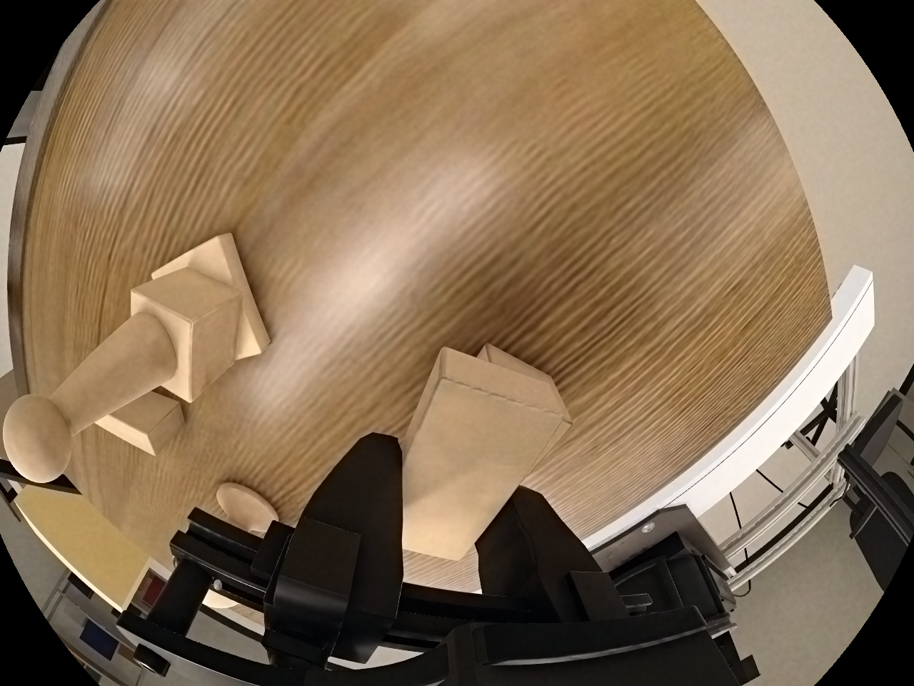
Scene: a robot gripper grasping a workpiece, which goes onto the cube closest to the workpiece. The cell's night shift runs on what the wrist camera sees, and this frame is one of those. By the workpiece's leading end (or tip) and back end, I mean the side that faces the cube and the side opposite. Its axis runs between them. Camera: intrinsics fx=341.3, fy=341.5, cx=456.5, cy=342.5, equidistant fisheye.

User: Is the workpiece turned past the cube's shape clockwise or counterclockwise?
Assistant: counterclockwise

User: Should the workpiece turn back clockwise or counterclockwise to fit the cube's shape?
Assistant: clockwise

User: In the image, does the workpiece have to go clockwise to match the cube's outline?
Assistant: Yes.

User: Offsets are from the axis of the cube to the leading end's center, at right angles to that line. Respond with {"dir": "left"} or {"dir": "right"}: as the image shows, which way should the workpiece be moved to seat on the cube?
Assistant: {"dir": "right"}

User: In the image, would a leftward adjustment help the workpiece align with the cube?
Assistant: No

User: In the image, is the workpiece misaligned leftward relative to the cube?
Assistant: Yes

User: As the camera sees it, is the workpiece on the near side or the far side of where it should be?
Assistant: the near side

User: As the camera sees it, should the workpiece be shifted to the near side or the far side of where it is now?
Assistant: the far side
